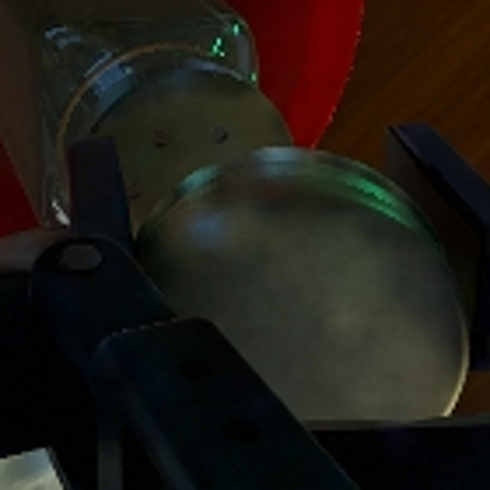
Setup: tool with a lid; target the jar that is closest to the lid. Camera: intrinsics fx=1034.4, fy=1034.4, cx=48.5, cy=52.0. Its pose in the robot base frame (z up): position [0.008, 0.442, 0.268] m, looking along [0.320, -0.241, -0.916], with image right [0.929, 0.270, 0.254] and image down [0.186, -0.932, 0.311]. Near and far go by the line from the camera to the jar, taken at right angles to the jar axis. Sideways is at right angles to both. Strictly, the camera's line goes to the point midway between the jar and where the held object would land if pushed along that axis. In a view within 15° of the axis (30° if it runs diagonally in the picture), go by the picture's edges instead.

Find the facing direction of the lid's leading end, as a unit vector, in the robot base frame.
[0.24, 0.07, -0.97]
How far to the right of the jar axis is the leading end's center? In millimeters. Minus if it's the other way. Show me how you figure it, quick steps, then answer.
Leading end at (286, 300), jar at (190, 187)
Gap along the axis ≈ 36.0 mm
Pushed straight on, it lands at (188, 188)
Its miss has a component of 2.0 px left
Scale that way ≈ 5.84 px/mm
Offset = 2.0 / 5.84 = 0.3 mm
=> -0.3
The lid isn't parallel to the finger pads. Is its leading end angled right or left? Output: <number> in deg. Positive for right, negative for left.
1
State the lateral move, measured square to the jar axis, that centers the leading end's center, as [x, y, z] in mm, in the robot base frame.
[0.2, 0.3, 0.0]
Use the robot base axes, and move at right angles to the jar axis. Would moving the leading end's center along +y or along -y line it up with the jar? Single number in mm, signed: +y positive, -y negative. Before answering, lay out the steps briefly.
Move right ≈ 0.3 mm, along [0.57, 0.82, 0.00]
Move to the far side ≈ 0.0 mm, along [0.82, -0.57, 0.00]
y: 0.3 × 0.82 + 0.0 × -0.57 = 0.2 mm
=> 0.2
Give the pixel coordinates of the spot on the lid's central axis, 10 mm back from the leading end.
(303, 342)
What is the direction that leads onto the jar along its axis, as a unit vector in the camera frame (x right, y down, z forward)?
[-0.25, -0.31, 0.92]
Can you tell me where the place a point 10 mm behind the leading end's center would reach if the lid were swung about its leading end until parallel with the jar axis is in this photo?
(321, 341)
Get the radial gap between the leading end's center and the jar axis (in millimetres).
0.3 mm
